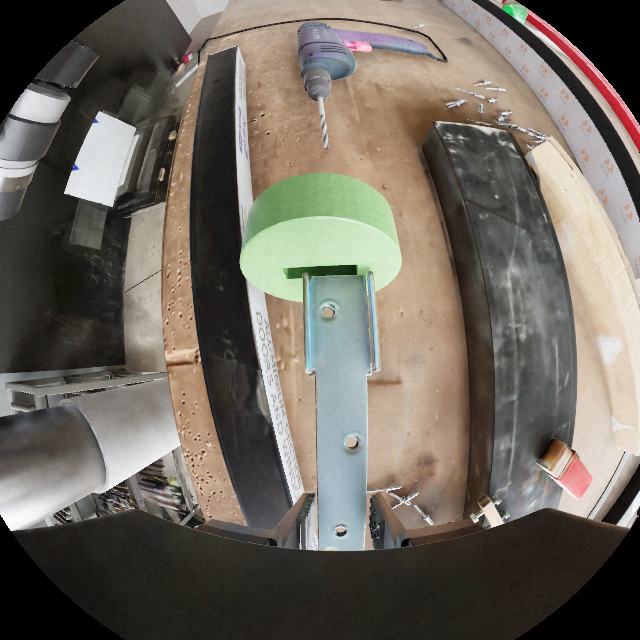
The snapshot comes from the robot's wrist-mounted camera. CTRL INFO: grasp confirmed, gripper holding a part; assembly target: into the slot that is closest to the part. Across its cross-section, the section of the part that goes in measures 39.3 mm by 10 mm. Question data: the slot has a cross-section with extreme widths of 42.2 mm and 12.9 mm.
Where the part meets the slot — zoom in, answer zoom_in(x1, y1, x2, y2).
zoom_in(130, 160, 480, 510)
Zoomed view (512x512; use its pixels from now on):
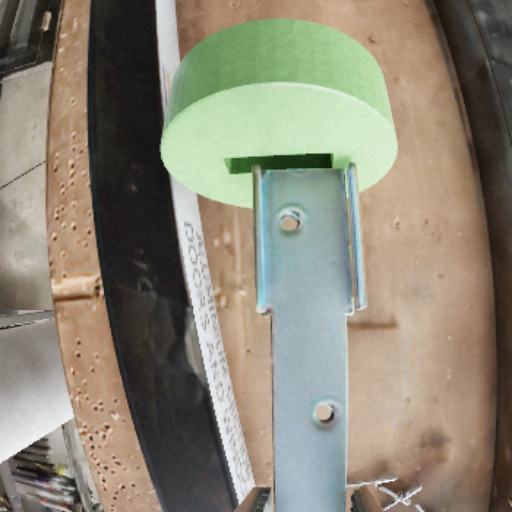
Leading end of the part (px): [303, 166]
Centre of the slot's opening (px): [279, 163]
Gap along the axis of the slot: 2.2 mm
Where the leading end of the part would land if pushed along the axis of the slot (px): [303, 161]
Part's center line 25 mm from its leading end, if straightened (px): [305, 226]

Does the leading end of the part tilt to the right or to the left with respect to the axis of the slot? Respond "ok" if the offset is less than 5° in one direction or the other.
ok

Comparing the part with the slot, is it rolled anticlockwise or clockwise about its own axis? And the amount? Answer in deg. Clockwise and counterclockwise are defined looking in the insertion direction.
1° clockwise

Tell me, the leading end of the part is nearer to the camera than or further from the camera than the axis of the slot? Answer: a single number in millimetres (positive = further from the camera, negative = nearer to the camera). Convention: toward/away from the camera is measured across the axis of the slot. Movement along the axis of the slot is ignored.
-1.0

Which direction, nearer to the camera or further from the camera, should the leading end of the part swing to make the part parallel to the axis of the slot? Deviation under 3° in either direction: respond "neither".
Further
